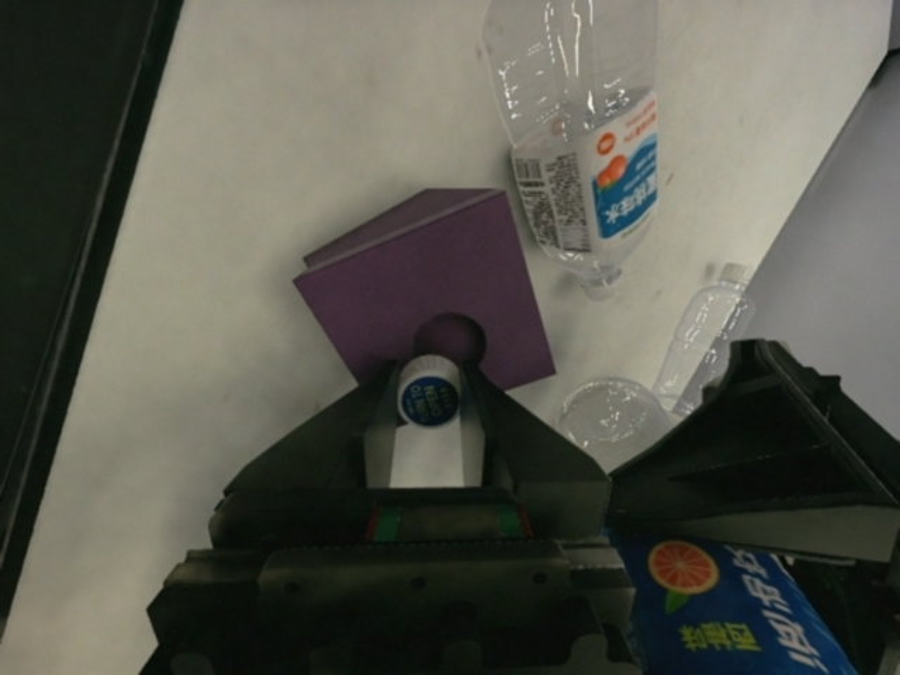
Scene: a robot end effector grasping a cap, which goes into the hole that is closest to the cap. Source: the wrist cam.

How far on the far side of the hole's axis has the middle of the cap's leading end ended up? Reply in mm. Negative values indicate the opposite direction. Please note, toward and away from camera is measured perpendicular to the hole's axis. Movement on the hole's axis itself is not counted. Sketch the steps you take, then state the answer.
Leading end at (430, 383), hole at (449, 347)
Gap along the axis ≈ 4.1 mm
Pushed straight in, it lands at (430, 379)
Its miss has a component of 31.1 px further from the camera
Scale that way ≈ 1.81 px/mm
Offset = 31.1 / 1.81 = 17.2 mm
Answer: 17.2

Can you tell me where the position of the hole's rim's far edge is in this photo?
(450, 378)

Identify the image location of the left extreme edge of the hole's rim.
(412, 348)

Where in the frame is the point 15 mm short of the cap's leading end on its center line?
(430, 400)

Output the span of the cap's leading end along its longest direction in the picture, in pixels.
64 px

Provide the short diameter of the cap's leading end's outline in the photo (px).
56 px

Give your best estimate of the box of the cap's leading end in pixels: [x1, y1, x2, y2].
[398, 354, 462, 411]

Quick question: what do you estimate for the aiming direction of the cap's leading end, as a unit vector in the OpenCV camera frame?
[-0.05, -0.35, 0.93]

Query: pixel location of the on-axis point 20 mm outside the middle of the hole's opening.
(451, 370)
